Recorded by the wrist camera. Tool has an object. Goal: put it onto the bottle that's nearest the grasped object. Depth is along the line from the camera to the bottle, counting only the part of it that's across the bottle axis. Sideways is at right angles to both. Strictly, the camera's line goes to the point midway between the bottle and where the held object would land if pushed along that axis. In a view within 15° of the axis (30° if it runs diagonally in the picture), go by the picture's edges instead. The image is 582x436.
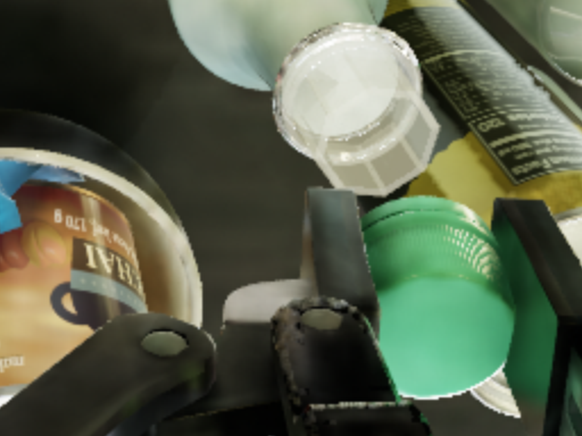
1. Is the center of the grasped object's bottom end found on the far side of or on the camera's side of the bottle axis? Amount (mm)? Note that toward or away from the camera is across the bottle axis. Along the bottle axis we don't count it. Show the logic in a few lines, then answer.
Leading end at (416, 259), bottle at (377, 143)
Gap along the axis ≈ 11.8 mm
Pushed straight on, it lands at (392, 218)
Its miss has a component of 72.7 px away from the camera
Scale that way ≈ 4.88 px/mm
Offset = 72.7 / 4.88 = 14.9 mm
=> far side, 14.9 mm

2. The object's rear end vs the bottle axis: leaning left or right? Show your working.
Leading end at (416, 259)
10 mm back along its center line: (425, 301)
If it were straight, that would be at (439, 298)
The difference has a component of 13.5 px left
At about 6.66 px/mm, that's 13.5 / 6.66 = 2.0 mm
Its rear end leans asin(2.0 / 10) = 12° that way, so its leading end points right
=> left
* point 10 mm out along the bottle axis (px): (397, 175)
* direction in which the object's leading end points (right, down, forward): [0.02, -0.50, 0.86]
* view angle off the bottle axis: 36°
